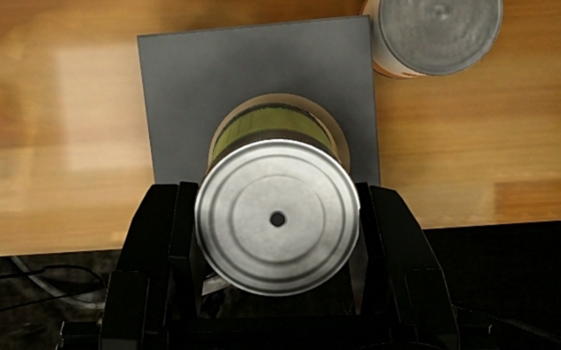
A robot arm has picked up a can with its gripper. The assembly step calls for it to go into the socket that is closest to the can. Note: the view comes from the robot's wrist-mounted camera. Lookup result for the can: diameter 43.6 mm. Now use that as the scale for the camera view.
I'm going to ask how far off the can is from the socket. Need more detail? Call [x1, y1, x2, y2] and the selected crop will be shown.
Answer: [190, 70, 400, 280]
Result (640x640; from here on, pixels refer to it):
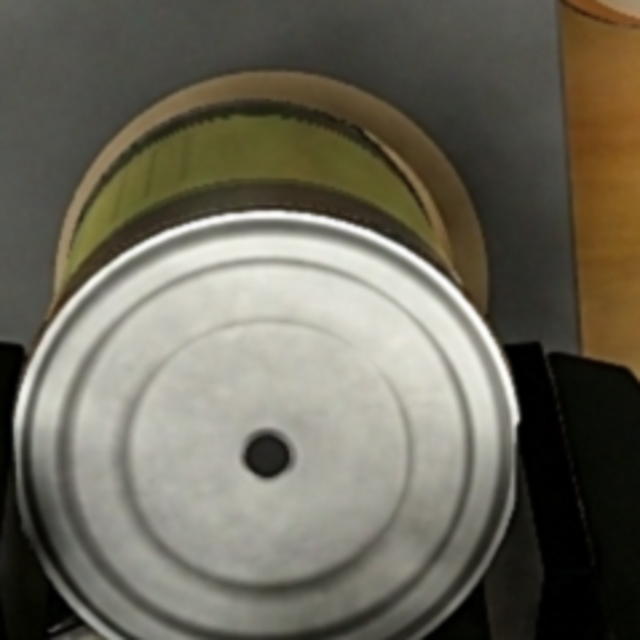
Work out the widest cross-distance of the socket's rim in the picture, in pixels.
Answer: 365
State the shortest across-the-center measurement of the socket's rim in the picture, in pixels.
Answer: 358
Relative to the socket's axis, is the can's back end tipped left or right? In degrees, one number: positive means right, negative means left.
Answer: +1
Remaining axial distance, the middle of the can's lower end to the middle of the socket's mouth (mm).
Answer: Can't tell exactly when looking along the axis: roughly 0 to 16 mm. A side view would help.
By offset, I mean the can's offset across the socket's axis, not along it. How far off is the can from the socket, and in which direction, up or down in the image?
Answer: 2.2 mm up
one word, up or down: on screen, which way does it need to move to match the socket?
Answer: down
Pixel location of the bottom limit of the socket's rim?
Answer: (272, 466)
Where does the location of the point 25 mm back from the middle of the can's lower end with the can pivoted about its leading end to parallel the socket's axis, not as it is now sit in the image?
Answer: (254, 310)
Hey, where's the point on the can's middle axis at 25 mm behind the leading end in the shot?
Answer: (258, 340)
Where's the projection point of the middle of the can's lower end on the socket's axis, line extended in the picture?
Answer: (273, 300)
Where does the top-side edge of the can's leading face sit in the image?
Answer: (253, 97)
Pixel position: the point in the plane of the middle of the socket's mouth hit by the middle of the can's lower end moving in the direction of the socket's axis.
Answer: (252, 271)
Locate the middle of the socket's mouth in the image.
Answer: (272, 288)
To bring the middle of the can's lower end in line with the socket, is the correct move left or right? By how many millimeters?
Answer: 2.4 mm right
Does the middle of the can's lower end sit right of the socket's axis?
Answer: No
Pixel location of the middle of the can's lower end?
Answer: (253, 281)
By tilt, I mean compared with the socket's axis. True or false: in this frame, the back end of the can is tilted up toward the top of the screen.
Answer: False
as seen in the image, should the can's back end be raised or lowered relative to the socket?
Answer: it should be raised.
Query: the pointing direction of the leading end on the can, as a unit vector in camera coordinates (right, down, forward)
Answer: [-0.03, -0.27, 0.96]
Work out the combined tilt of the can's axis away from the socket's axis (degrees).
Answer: 7
